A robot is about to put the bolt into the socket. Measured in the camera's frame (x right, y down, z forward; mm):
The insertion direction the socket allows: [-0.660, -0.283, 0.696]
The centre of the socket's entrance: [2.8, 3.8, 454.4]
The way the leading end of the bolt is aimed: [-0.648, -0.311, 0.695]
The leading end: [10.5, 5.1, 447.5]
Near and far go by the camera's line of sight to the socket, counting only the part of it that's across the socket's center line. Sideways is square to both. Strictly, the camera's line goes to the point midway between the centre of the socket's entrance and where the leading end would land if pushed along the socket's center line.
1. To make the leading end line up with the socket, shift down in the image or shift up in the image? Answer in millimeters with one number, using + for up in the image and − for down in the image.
-1.9

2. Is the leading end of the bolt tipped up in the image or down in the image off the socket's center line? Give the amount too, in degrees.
Up, 1.7°

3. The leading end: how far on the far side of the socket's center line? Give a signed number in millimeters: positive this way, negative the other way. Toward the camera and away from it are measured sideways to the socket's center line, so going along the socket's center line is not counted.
0.2
